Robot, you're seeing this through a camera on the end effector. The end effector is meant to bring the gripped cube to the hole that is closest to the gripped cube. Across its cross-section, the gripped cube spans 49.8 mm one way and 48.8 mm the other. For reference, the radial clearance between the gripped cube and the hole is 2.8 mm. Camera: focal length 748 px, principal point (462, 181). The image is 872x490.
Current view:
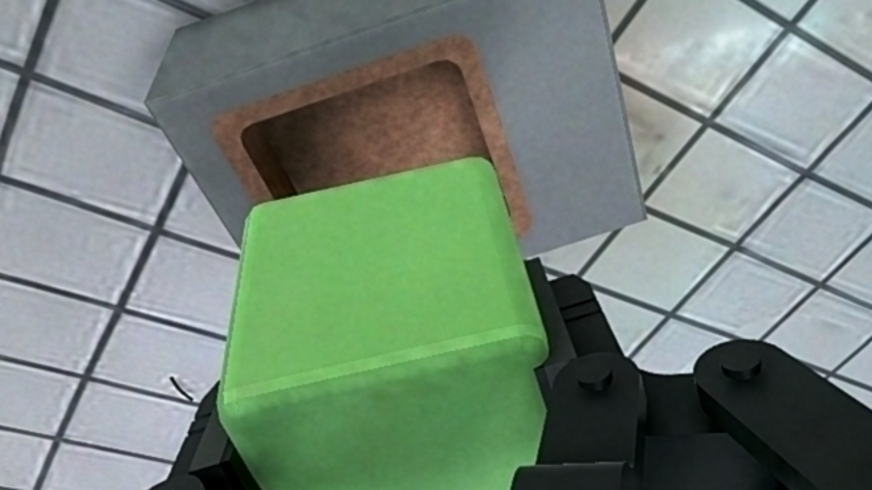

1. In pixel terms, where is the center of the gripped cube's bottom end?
(393, 263)
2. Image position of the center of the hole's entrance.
(384, 180)
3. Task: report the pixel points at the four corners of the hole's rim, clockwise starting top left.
(233, 130), (456, 54), (514, 224), (324, 285)
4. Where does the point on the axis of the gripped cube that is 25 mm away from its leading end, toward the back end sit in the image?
(401, 350)
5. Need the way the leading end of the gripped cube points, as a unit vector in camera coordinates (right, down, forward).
[-0.14, -0.57, 0.81]
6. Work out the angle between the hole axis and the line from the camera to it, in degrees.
35
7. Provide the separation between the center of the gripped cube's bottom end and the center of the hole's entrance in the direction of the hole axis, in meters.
0.035
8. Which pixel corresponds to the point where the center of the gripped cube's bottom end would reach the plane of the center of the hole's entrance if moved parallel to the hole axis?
(385, 172)
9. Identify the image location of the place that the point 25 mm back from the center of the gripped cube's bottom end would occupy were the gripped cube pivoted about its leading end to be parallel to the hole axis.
(401, 351)
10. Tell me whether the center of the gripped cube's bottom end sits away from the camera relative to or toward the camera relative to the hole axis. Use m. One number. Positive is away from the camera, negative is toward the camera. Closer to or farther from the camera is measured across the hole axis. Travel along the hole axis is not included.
-0.002
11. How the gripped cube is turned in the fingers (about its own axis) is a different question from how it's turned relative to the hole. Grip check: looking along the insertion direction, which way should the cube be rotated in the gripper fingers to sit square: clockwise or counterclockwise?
Counterclockwise
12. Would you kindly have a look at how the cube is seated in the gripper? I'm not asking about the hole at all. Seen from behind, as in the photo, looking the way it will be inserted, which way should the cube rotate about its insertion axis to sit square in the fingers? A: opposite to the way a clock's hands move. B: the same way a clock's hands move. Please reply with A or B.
A
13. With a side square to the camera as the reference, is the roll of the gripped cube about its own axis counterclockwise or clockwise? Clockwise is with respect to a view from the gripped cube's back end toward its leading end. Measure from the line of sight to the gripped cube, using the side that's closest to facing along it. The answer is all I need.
Counterclockwise
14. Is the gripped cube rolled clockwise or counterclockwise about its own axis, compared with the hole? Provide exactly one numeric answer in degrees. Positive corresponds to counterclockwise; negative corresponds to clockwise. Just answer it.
-7
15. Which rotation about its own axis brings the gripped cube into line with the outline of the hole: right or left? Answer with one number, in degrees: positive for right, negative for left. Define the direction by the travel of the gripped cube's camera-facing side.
-7
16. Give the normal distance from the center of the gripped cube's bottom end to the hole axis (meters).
0.003
